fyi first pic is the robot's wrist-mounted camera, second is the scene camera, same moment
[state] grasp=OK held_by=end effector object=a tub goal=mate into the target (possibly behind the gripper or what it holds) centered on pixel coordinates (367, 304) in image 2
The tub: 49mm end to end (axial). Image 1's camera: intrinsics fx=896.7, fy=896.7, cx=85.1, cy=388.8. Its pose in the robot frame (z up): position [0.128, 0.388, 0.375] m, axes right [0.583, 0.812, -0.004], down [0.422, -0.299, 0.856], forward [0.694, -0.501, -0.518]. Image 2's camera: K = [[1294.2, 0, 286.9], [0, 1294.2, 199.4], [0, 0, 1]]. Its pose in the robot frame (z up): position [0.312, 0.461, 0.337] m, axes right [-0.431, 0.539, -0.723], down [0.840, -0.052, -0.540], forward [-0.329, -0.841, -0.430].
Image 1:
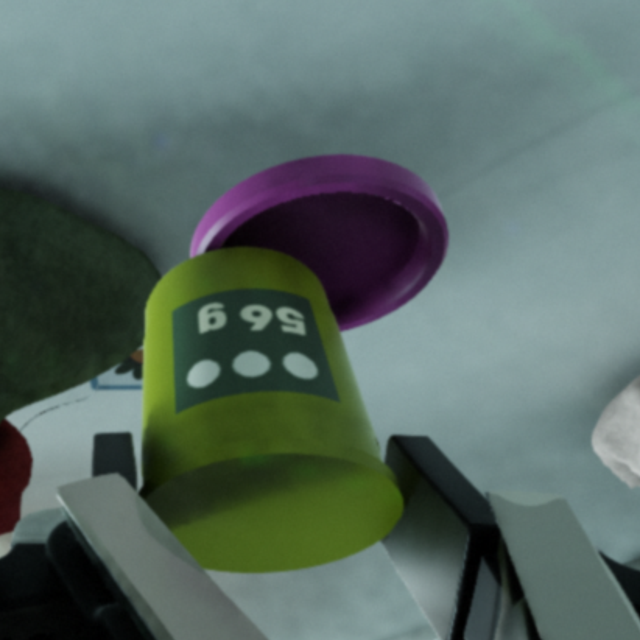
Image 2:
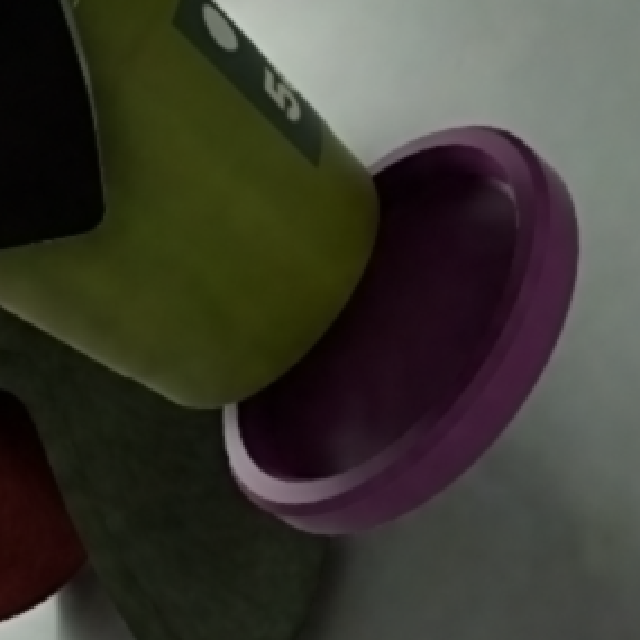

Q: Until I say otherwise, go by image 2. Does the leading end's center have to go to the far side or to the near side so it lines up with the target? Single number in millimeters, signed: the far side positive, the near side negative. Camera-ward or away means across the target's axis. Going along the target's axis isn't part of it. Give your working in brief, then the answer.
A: Image 2: leading end at [270, 283], target at [367, 304]
Image 1: leading end at [233, 306], target at [318, 268]
Let g be the gap along the axis, d the offset away from image 2's camera, and s the offset downward in image 2
s ≈ 4.6 mm
In image 2 it looks 11.2 mm out along the axis: 0.86 g + 0.52 d - 0.01 s = 11.2
In image 1 it looks -18.0 mm across the axis (right is positive): -1.0 d - 0.01 s = -18.0
Solving: g = 2.2 mm, d = 18.0 mm
Final answer: -18.0

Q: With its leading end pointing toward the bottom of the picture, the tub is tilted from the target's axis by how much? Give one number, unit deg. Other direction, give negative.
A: +3
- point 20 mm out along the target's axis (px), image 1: [332, 351]
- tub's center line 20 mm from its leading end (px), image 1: [242, 385]
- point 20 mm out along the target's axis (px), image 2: [235, 209]
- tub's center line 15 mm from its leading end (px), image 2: [183, 213]
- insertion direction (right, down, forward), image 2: [0.72, 0.54, 0.43]
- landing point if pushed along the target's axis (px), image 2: [284, 293]
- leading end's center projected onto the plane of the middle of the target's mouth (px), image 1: [232, 297]

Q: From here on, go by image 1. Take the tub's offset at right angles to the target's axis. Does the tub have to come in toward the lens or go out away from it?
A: in

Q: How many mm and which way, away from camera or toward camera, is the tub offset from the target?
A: 5.4 mm away from the camera.
